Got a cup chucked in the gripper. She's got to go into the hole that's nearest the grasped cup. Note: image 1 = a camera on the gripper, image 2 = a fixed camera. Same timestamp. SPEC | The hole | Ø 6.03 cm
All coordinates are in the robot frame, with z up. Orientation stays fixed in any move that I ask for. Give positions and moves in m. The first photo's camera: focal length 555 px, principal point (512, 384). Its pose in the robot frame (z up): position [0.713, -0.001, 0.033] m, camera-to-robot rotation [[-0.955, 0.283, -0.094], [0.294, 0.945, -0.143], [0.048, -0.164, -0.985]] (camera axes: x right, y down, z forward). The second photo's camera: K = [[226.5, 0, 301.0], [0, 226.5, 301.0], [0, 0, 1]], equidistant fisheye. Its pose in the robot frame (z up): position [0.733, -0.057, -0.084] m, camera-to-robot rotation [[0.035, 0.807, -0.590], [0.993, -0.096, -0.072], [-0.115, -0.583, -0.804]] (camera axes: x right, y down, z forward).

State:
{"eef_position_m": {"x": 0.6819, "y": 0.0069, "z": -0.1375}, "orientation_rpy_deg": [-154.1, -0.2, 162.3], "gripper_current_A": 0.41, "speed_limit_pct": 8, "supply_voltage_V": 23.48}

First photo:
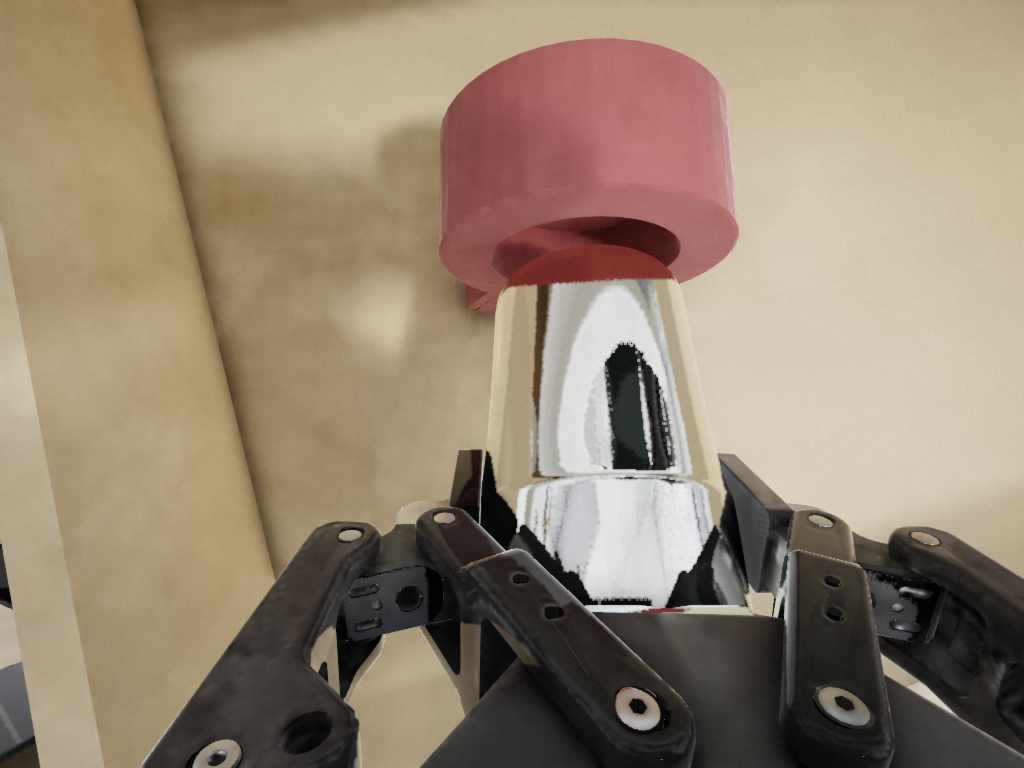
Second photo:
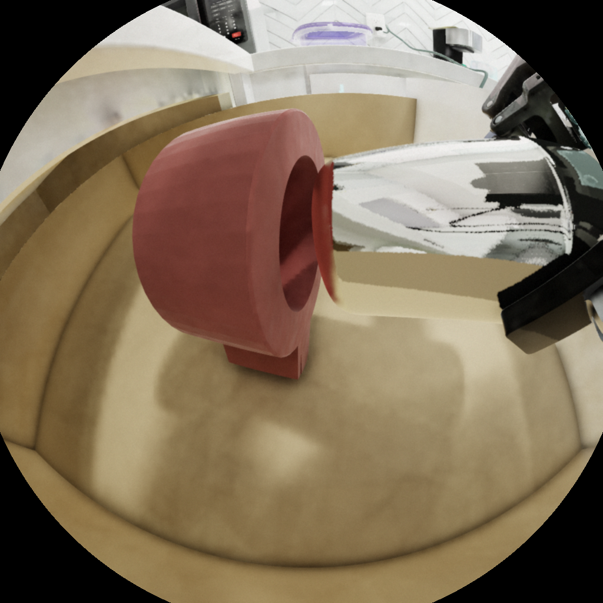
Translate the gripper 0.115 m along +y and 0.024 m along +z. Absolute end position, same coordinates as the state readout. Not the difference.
{"x": 0.6819, "y": 0.1219, "z": -0.1135}
